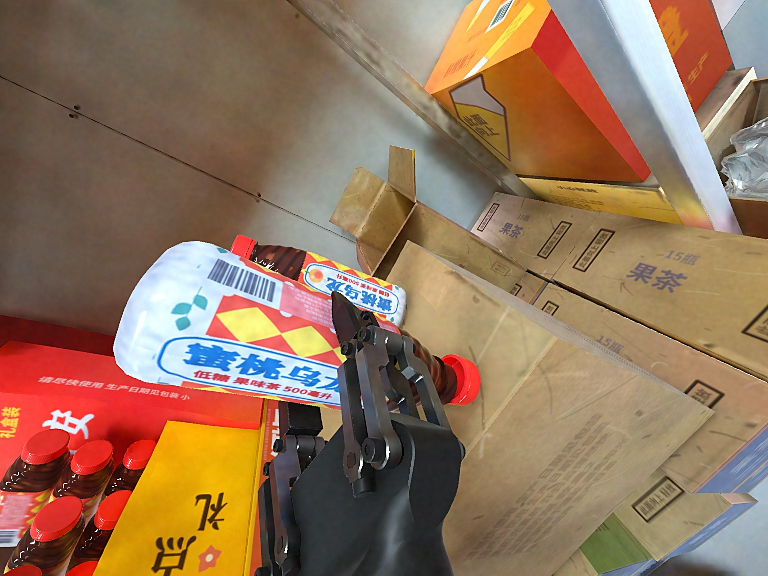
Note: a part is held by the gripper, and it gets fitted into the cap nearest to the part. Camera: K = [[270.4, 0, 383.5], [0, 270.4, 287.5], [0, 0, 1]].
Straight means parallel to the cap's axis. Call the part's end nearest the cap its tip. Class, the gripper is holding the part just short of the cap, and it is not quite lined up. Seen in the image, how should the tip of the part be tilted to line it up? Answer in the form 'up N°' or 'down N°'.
up 1.9°
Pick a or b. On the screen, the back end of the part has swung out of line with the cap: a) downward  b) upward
b
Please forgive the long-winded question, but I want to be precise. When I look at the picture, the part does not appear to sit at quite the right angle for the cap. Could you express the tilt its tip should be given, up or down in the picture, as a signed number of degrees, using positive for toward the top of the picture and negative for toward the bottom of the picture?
+1.9°
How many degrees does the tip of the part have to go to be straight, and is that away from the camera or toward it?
2.5°, toward the camera
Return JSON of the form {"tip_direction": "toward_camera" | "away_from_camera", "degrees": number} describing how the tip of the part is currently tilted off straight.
{"tip_direction": "away_from_camera", "degrees": 2.5}
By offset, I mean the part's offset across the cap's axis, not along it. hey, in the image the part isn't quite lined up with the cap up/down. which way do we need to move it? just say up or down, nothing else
up
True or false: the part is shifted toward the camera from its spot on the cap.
False
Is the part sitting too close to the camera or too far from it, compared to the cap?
Too far
